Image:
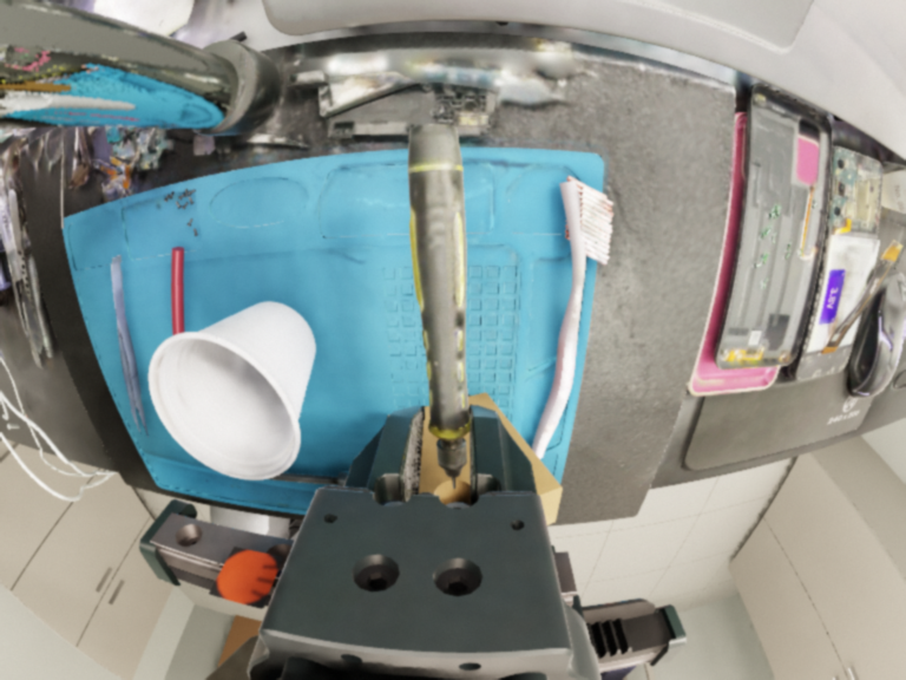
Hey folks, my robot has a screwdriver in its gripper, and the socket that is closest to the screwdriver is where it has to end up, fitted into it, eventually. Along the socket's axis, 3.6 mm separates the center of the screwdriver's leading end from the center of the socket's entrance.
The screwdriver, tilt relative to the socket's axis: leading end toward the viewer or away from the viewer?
toward
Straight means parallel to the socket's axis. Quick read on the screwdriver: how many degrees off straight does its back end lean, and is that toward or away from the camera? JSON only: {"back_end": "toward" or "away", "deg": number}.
{"back_end": "away", "deg": 8}
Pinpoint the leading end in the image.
(454, 488)
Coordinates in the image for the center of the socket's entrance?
(454, 494)
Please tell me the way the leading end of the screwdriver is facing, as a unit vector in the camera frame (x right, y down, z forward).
[0.05, 0.95, 0.31]
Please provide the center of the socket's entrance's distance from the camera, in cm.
15.4 cm
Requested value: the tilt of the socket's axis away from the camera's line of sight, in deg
41°
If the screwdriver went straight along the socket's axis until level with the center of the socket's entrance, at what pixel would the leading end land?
(454, 494)
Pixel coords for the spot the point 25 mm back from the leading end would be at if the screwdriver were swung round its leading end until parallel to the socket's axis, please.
(451, 439)
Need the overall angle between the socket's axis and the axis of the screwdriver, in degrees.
8°
